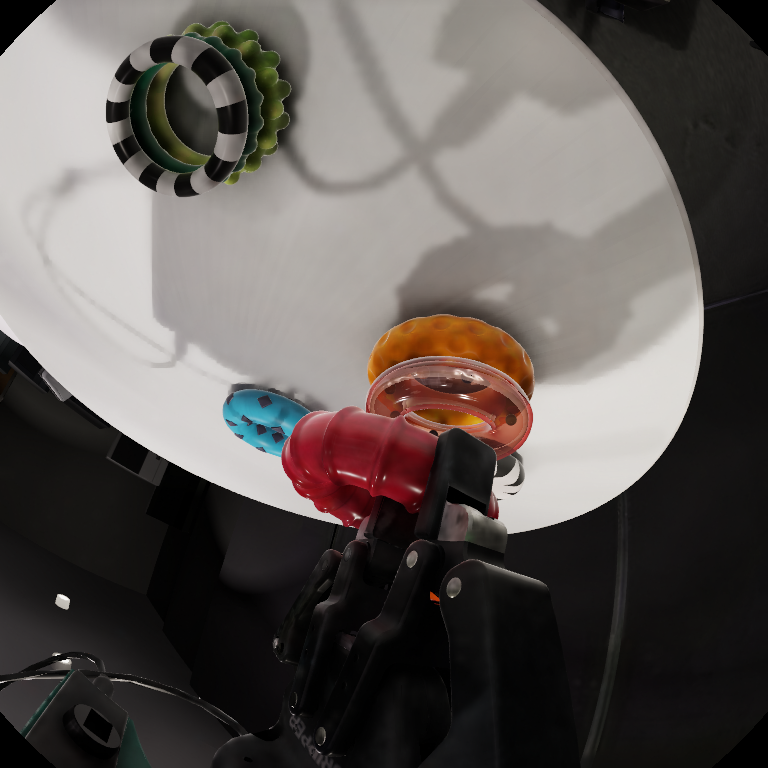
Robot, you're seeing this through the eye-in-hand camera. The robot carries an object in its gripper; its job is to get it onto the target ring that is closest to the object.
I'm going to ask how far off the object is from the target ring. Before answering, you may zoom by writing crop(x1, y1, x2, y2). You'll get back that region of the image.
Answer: crop(260, 260, 610, 610)
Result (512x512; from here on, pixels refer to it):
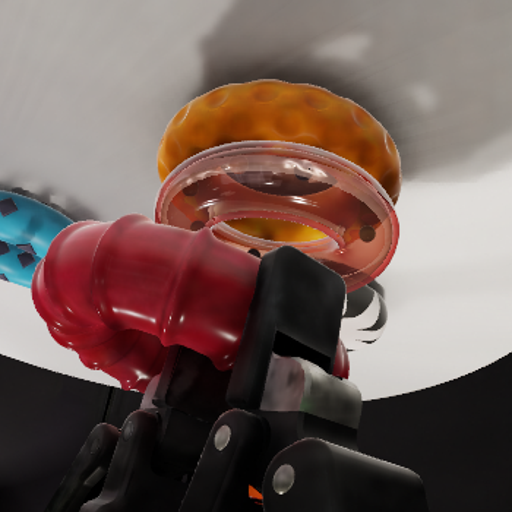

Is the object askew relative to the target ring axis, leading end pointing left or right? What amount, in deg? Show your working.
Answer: Leading end at [202, 294]
10 mm back along its center line: [191, 322]
If it were straight, that would be at [196, 324]
The difference has a component of 5.1 px left
At about 3.33 px/mm, that's 5.1 / 3.33 = 1.5 mm
Its tail end leans asin(1.5 / 10) = 9° that way, so its leading end points right
Final answer: right, 9 degrees

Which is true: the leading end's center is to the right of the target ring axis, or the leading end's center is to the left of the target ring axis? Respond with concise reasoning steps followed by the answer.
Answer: Leading end at [202, 294], target ring at [270, 261]
Gap along the axis ≈ 16.6 mm
Pushed straight on, it lands at [212, 247]
Its miss has a component of 59.6 px left
Scale that way ≈ 3.08 px/mm
Offset = 59.6 / 3.08 = 19.4 mm
Final answer: left

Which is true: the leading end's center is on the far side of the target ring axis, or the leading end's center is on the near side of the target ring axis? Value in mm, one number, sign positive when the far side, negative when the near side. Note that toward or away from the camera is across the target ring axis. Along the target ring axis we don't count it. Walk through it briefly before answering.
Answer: Leading end at [202, 294], target ring at [270, 261]
Gap along the axis ≈ 16.6 mm
Pushed straight on, it lands at [212, 247]
Its miss has a component of 4.4 px to the near side
Scale that way ≈ 1.34 px/mm
Offset = 4.4 / 1.34 = 3.3 mm
Final answer: -3.3

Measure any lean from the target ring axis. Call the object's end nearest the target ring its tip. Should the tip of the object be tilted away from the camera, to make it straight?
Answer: No
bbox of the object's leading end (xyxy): [86, 211, 330, 352]
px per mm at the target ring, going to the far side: 1.3
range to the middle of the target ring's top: 16.7 cm
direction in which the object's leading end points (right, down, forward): [0.36, -0.73, 0.58]
